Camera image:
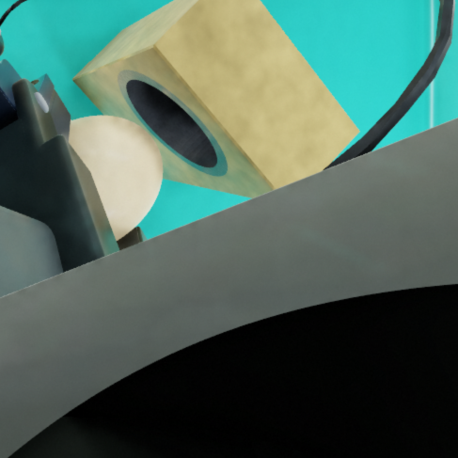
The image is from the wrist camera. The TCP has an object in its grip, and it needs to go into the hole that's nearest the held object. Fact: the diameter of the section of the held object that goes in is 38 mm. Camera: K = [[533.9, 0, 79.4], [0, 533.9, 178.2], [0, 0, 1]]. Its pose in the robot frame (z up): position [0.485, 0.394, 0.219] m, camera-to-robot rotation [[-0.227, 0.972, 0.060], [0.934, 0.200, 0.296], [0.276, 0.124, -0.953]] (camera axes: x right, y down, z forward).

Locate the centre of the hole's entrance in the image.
(170, 124)
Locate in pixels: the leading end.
(154, 142)
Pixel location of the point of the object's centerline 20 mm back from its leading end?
(103, 173)
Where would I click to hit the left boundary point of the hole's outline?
(126, 83)
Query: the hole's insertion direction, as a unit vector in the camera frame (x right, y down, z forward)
[0.70, -0.71, 0.11]
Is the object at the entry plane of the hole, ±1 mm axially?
No
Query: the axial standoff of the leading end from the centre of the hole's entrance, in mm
10.8 mm
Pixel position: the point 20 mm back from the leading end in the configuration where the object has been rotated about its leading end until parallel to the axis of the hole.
(112, 185)
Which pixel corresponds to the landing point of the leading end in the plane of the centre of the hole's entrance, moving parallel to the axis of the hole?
(176, 120)
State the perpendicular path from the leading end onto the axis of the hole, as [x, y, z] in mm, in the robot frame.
[1.3, 2.0, -8.4]
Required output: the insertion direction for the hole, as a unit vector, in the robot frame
[-0.84, 0.55, 0.00]
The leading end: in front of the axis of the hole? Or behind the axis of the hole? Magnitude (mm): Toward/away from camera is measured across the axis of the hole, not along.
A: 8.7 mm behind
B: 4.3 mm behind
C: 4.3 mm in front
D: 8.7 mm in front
D
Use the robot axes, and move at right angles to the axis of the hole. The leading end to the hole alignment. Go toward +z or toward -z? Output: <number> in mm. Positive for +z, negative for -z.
-8.4
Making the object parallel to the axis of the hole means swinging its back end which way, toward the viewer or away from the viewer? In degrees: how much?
Toward, 2.7 deg
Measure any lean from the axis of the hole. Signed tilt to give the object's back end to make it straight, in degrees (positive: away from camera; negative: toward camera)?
-2.7°
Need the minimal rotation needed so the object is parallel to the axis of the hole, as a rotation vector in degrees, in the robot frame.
[-4, -6, 13]
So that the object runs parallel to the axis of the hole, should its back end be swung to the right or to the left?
Right
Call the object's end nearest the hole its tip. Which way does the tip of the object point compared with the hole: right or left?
Right
